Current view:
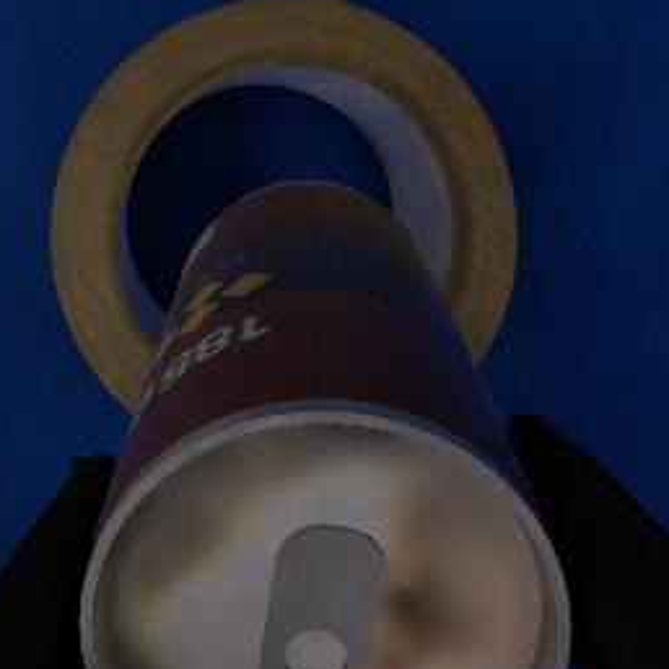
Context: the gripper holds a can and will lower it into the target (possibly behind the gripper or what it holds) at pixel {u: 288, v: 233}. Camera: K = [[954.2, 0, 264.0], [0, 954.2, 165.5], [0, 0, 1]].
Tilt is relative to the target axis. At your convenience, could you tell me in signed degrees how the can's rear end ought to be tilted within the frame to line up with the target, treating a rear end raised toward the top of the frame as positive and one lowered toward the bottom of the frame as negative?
+11°
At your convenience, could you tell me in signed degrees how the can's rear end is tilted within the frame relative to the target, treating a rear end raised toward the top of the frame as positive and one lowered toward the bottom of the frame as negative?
-11°
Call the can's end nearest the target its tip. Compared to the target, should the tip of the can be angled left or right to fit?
Left.
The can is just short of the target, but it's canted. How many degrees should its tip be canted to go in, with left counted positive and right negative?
+8°
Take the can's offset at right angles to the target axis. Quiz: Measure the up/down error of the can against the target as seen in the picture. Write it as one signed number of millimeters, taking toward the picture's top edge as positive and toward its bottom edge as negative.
-12 mm
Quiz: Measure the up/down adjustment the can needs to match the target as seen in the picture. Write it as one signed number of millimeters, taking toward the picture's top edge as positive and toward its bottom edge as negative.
+12 mm
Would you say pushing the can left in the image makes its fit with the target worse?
No
